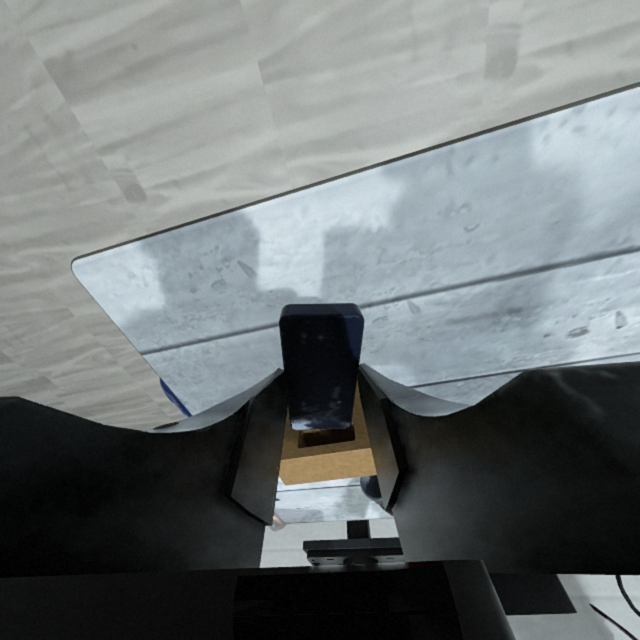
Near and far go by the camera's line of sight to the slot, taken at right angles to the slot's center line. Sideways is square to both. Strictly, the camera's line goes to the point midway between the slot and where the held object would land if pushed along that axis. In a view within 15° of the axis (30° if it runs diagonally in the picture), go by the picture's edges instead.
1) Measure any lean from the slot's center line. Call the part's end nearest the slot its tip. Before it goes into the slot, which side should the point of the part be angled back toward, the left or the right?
It should be angled back toward the right.

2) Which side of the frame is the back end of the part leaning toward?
Right

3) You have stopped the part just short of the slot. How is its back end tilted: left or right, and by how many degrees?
Right, 14°

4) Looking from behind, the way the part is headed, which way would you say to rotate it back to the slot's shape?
Clockwise.

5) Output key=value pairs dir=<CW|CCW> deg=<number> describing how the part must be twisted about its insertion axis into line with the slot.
dir=CW deg=3

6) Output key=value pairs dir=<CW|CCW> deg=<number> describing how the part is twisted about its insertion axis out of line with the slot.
dir=CCW deg=3

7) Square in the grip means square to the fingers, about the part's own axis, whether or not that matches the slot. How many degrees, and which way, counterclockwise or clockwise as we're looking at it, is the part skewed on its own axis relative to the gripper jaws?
2 degrees counterclockwise

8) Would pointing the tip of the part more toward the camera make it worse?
No

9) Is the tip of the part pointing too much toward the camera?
No
